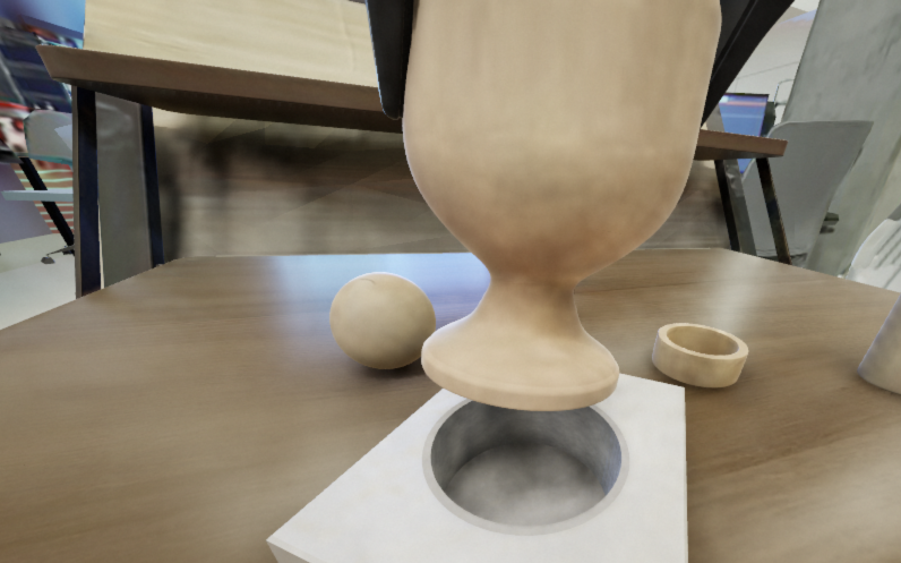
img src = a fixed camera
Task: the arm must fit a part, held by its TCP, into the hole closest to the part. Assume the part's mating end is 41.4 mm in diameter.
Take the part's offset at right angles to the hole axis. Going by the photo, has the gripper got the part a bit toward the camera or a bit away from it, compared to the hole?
A bit away from the camera, 2.5 mm.
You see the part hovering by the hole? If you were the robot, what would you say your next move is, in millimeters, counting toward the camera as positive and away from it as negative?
+2.5 mm
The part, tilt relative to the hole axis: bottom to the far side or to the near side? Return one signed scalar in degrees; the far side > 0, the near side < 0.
-9
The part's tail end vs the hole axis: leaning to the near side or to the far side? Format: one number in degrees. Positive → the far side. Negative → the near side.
9
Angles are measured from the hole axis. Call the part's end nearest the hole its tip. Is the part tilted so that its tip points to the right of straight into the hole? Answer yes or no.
no
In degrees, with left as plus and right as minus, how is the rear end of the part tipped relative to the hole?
-5°
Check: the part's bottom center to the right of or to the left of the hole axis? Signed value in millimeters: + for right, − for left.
-1.9
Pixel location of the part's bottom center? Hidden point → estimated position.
(522, 365)
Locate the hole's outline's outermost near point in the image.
(526, 526)
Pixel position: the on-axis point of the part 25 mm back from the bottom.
(537, 244)
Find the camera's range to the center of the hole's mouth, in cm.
8.2 cm
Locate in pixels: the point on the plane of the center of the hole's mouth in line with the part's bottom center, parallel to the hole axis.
(520, 433)
